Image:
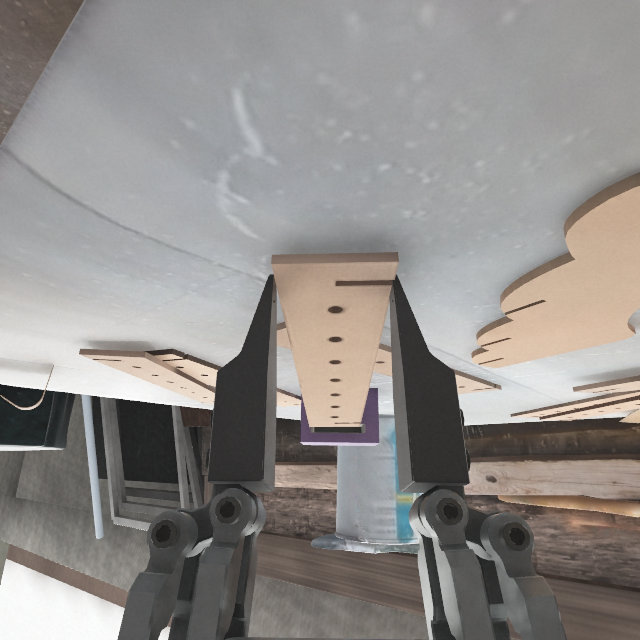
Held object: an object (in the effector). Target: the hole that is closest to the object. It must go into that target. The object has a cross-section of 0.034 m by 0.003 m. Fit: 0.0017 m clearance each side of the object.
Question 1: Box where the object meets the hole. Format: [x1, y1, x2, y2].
[290, 350, 390, 450]
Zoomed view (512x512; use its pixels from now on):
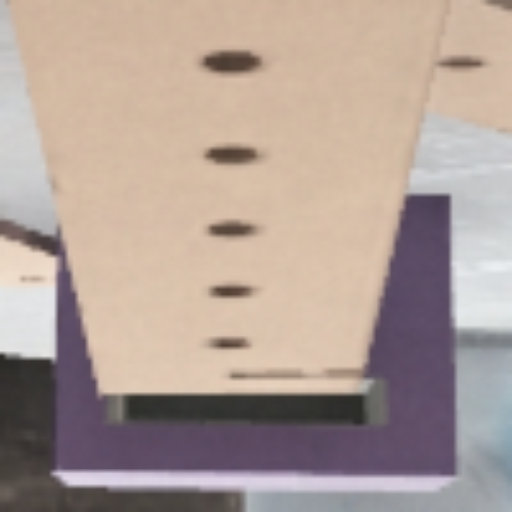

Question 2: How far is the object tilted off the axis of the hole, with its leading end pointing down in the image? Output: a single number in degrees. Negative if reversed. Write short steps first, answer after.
Leading end at (229, 382)
50 mm back along its center line: (229, 281)
If it were straight, that would be at (229, 339)
The difference has a component of 58.4 px up in the image
At about 9.14 px/mm, that's 58.4 / 9.14 = 6.4 mm
Its tail end leans asin(6.4 / 50) = 7° that way, so its leading end points down in the image
So: +7

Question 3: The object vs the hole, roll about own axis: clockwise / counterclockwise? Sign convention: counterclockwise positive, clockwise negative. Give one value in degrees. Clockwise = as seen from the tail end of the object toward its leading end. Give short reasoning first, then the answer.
Across its leading end, its midline runs from (99, 383) to (358, 380)
Matched to the hole, that would run from (99, 380) to (358, 383)
So it's rolled about 1° counterclockwise
So: +1

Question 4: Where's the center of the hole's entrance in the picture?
(245, 400)

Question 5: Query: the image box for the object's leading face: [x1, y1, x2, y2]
[99, 369, 359, 394]

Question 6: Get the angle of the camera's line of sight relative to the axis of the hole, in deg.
5°

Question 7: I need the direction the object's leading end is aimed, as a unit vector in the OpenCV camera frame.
[0.03, 0.44, 0.90]

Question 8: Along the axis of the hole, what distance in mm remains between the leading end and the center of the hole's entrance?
Can't tell exactly from nearly end-on: probably 21 to 56 mm. A look from the side would help.

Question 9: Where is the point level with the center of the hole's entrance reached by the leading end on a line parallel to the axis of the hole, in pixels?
(229, 403)
